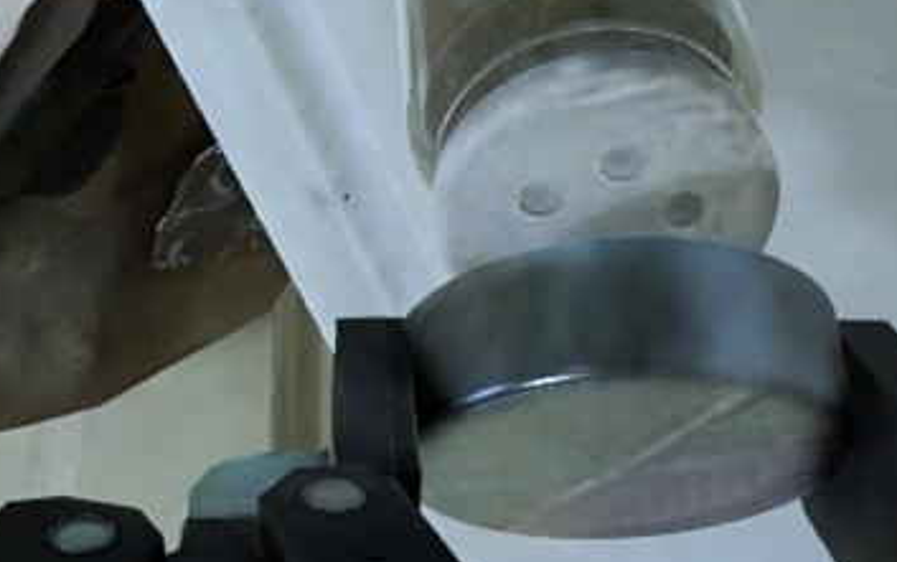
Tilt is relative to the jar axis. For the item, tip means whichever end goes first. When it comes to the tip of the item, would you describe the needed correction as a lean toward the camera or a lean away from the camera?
Away
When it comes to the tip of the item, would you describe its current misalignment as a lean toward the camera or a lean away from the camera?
Toward
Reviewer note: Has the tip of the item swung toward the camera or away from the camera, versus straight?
The tip has swung 19.7° toward the camera.
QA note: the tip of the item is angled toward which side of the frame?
Right
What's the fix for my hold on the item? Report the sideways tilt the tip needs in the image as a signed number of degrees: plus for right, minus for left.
-5.7°
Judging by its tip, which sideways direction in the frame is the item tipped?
Right
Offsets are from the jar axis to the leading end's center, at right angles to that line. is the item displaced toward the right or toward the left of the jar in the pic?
toward the left
